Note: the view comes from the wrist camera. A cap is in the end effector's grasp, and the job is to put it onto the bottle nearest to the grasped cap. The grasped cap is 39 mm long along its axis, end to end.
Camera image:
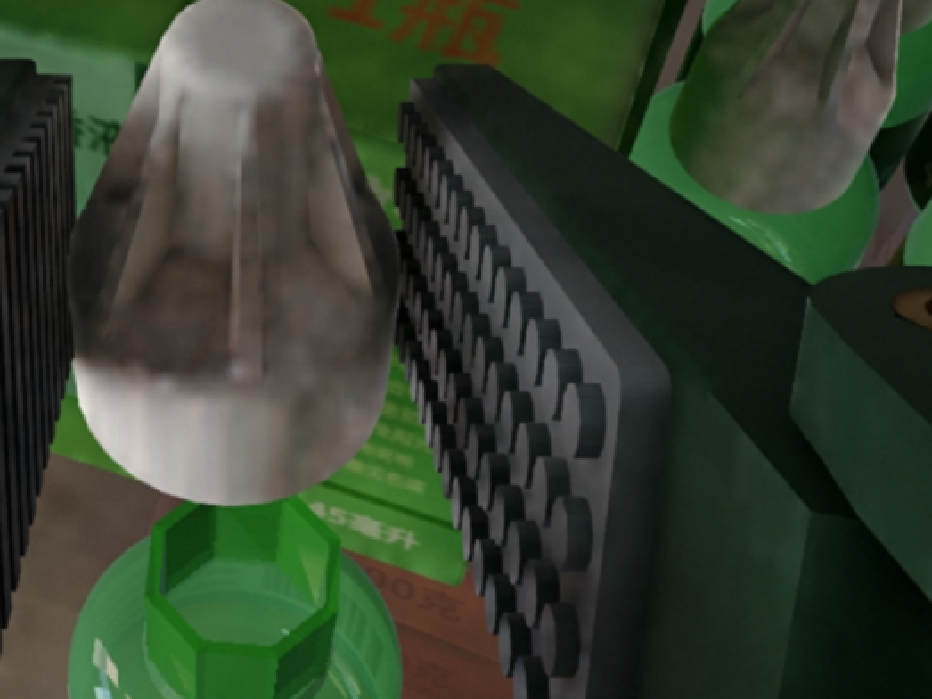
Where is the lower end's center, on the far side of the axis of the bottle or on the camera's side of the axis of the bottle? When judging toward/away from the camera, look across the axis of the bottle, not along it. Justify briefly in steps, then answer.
Lower end at [231, 369], bottle at [244, 566]
Gap along the axis ≈ 33.5 mm
Pushed straight on, it lands at [222, 547]
Its miss has a component of 18.3 px away from the camera
Scale that way ≈ 8.51 px/mm
Offset = 18.3 / 8.51 = 2.2 mm
=> Far side
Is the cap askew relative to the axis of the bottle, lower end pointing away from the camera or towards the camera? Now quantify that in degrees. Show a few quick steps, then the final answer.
If it were straight, the cap would be seen about 34° from end-on
It's seen about 33° from end-on
Its upper end leans 34 - 33 = 1° towards the camera, so its lower end points away from the camera
=> Away, 1 degree
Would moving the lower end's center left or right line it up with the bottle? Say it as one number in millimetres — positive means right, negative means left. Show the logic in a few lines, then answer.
Lower end at [231, 369], bottle at [244, 566]
Gap along the axis ≈ 33.5 mm
Pushed straight on, it lands at [222, 547]
Its miss has a component of 23.4 px left
Scale that way ≈ 9.5 px/mm
Offset = 23.4 / 9.5 = 2.5 mm
=> 2.5
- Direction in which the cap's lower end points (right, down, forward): [-0.03, 0.52, 0.85]
